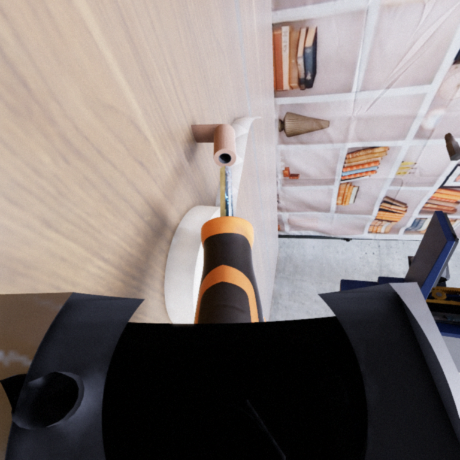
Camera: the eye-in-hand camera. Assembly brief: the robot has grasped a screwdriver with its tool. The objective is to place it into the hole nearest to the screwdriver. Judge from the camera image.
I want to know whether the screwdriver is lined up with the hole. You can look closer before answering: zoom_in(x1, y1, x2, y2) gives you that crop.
zoom_in(150, 110, 250, 210)
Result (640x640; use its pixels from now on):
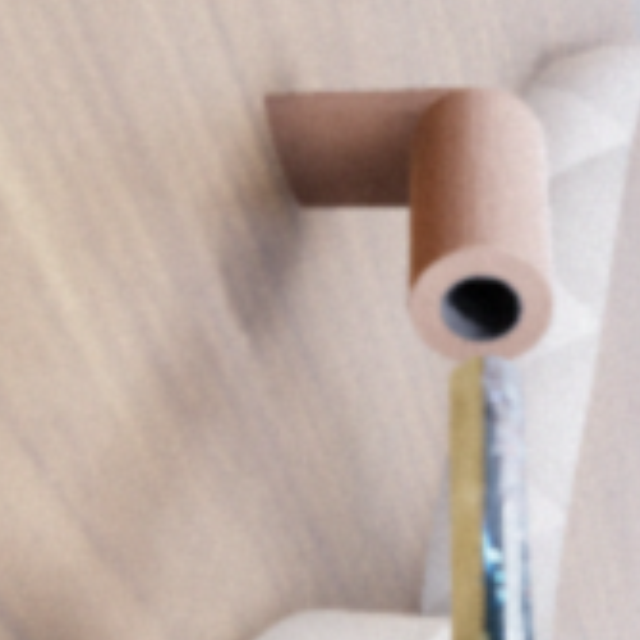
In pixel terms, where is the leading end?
(485, 381)
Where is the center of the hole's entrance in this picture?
(481, 309)
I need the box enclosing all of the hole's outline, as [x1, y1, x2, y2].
[443, 277, 520, 339]
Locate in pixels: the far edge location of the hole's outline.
(482, 339)
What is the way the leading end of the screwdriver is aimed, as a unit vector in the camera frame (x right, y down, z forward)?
[-0.03, -0.87, 0.49]
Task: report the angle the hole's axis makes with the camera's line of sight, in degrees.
39
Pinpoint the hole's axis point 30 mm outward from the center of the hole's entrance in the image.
(485, 497)
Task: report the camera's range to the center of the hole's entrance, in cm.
18.3 cm
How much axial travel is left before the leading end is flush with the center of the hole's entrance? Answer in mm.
11.5 mm
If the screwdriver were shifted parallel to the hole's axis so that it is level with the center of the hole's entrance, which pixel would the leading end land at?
(484, 313)
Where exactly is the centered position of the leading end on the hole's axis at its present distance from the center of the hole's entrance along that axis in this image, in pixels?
(483, 377)
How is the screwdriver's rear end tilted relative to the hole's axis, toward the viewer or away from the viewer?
away
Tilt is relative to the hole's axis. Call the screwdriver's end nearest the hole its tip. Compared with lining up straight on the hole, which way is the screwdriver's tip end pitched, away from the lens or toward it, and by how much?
Toward the lens, 4°
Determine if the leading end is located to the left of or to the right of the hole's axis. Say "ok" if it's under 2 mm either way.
ok
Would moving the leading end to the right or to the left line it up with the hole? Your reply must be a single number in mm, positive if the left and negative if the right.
+0.3
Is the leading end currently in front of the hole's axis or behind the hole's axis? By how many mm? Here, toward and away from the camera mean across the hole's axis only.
0.6 mm behind
